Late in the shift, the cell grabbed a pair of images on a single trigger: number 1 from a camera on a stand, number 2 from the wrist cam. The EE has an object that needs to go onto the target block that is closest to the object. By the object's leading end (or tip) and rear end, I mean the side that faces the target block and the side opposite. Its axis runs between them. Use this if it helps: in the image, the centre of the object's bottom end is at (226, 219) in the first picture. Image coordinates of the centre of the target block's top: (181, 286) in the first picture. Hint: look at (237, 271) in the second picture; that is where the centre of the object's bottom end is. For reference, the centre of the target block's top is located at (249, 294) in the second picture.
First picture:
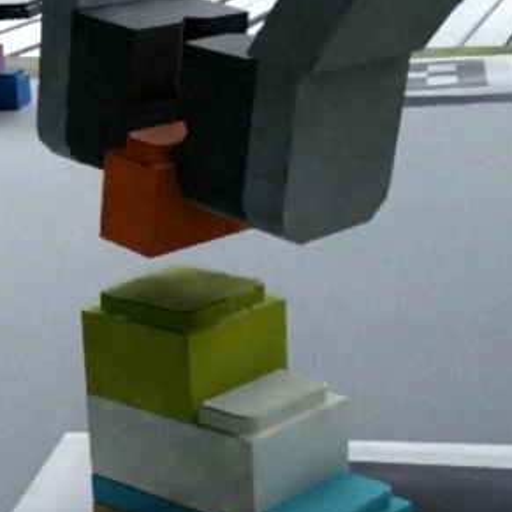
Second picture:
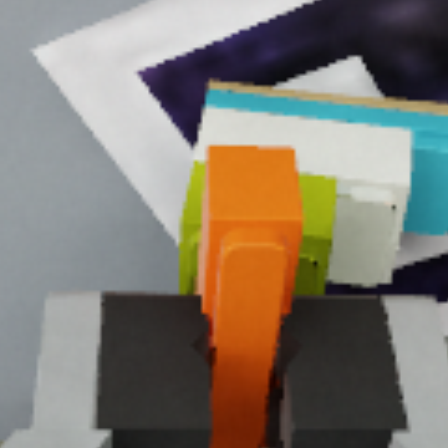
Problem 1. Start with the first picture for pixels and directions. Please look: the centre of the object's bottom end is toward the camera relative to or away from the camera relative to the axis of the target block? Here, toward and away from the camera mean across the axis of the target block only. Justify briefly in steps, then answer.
The first picture: leading end at (226, 219), target block at (181, 286)
The second picture: leading end at (237, 271), target block at (249, 294)
Let g be the gap along the axis, d the offset away from the first picture's camera, and s the offset to the right in the first picture
s ≈ 5.1 mm
In the first picture it looks 7.2 mm out along the axis: 0.96 g + 0.29 d = 7.2
In the second picture it looks -1.5 mm across the axis (right is positive): -0.7 d + 0.71 s = -1.5
Solving: g = 5.3 mm, d = 7.3 mm
Final answer: Away

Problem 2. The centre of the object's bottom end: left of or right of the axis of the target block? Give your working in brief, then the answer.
Leading end at (226, 219), target block at (181, 286)
Gap along the axis ≈ 5.4 mm
Pushed straight on, it lands at (228, 265)
Its miss has a component of 47.2 px right
Scale that way ≈ 9.16 px/mm
Offset = 47.2 / 9.16 = 5.2 mm
Final answer: Right

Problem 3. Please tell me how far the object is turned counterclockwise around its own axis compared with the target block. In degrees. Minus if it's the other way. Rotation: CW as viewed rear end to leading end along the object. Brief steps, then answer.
Across its leading end, its midline runs from (200, 209) to (252, 229)
Matched to the target block, that would run from (200, 209) to (253, 229)
So it's rolled about 1° clockwise
Final answer: -1

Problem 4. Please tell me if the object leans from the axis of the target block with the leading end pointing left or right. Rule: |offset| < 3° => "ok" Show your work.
Leading end at (226, 219)
10 mm back along its center line: (235, 132)
If it were straight, that would be at (222, 130)
The difference has a component of 12.1 px right
At about 9.29 px/mm, that's 12.1 / 9.29 = 1.3 mm
Its rear end leans asin(1.3 / 10) = 7° that way, so its leading end points left
Final answer: Left
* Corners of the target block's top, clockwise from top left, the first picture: (90, 292), (177, 262), (273, 281), (186, 314)
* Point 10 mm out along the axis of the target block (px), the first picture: (177, 196)
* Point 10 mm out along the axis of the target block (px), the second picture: (238, 367)
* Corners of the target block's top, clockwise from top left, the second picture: (186, 240), (321, 256), (308, 345), (183, 329)
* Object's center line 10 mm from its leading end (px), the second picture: (242, 349)
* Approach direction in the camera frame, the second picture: [0.13, -0.68, 0.72]
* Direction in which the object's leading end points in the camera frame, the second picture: [-0.04, -0.68, 0.73]
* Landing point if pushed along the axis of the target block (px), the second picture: (244, 233)
